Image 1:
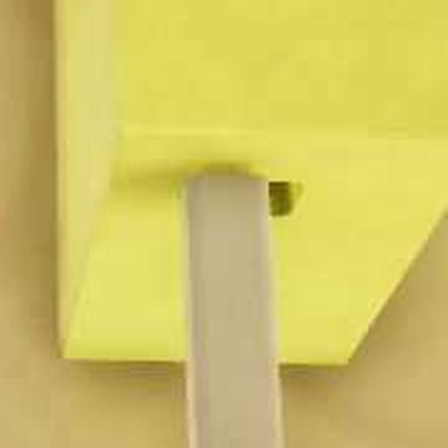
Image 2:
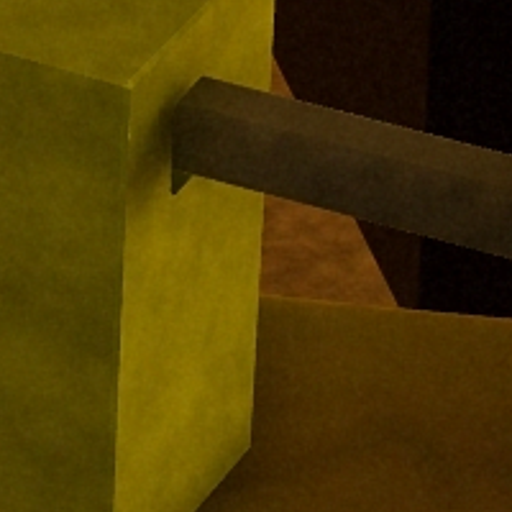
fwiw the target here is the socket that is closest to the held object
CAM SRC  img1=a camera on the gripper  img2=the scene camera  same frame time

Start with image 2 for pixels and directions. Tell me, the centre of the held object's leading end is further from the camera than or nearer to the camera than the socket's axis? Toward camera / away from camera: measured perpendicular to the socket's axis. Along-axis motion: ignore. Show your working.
Image 2: leading end at [189, 122], socket at [190, 144]
Image 1: leading end at [223, 191], socket at [255, 199]
Let g be the gap along the axis, d the offset away from image 2's camera, and s the offset downward in image 2
s ≈ -1.9 mm
In image 2 it looks -0.6 mm out along the axis: 0.94 g + 0.35 d = -0.6
In image 1 it looks -2.7 mm across the axis (right is positive): 0.71 d - 0.71 s = -2.7
Solving: g = 1.5 mm, d = -5.7 mm
Final answer: Nearer

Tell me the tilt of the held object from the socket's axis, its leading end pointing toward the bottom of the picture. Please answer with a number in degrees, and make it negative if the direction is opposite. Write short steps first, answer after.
Leading end at [189, 122]
30 mm back along its center line: [498, 203]
If it were straight, that would be at [497, 211]
The difference has a component of 7.9 px toward the top of the picture
At about 11.42 px/mm, that's 7.9 / 11.42 = 0.7 mm
Its tail end leans asin(0.7 / 30) = 1° that way, so its leading end points toward the bottom of the picture
Final answer: 1

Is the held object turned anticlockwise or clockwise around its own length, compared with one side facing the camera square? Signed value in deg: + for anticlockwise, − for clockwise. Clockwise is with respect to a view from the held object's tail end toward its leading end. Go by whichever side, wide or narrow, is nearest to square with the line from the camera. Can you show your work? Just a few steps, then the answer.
Across its leading end, its midline runs from [189, 155] to [189, 89]
Square to the camera, that would run from [179, 160] to [199, 84]
So it's rolled about 35° anticlockwise
Final answer: 35
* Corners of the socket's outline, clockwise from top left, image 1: [218, 180], [306, 182], [290, 216], [205, 215]
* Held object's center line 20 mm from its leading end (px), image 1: [233, 411]
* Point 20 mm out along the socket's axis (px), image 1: [264, 414]
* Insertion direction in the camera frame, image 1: [0.01, -0.94, 0.33]
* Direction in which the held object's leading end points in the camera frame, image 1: [0.01, -0.94, 0.35]
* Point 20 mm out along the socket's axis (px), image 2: [391, 203]
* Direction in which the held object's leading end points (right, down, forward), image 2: [-0.89, -0.25, 0.38]
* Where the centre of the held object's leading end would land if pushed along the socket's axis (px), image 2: [174, 118]
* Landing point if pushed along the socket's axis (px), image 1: [222, 176]
